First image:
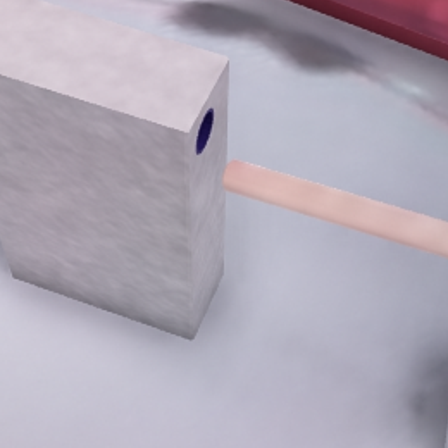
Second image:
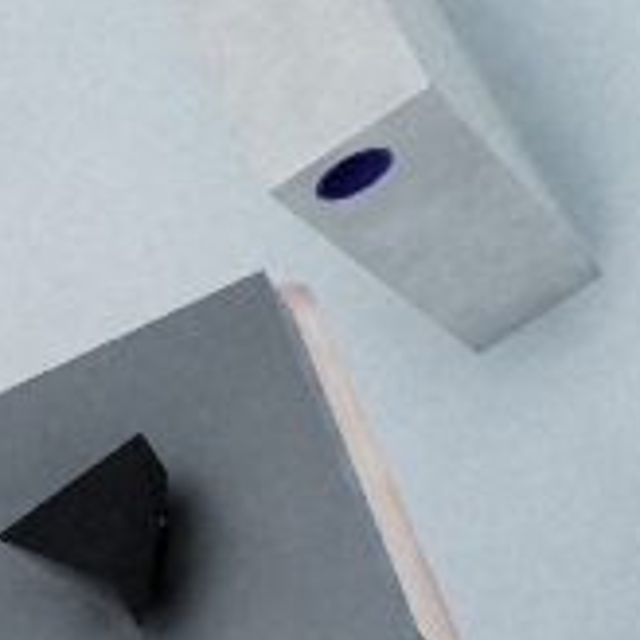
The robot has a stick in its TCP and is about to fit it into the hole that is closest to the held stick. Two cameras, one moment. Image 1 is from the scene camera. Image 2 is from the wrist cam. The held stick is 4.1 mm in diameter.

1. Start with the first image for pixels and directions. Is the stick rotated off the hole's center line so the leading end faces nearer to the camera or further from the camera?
further
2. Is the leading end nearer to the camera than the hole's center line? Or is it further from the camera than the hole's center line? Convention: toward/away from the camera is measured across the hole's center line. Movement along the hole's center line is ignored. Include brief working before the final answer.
The first image: leading end at [227, 174], hole at [204, 131]
The second image: leading end at [282, 295], hole at [354, 174]
Let g be the gap along the axis, d the offset away from the first image's camera, and s the offset downward in the first image
s ≈ 4.4 mm
In the first image it looks 4.2 mm out along the axis: 0.97 g + 0.25 d = 4.2
In the second image it looks -9.1 mm across the axis (right is positive): 0.73 d - 0.69 s = -9.1
Solving: g = 6.5 mm, d = -8.3 mm
Final answer: nearer
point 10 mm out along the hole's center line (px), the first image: [274, 153]
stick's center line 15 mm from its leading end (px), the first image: [339, 207]
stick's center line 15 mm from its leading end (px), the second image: [356, 468]
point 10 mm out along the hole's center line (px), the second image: [417, 285]
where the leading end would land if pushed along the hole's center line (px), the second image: [241, 221]
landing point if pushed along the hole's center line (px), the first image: [179, 159]
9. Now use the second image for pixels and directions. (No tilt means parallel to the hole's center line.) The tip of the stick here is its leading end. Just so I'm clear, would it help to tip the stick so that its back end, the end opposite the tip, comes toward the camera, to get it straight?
No
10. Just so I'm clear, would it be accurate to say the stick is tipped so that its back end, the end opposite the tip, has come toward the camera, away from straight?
Yes
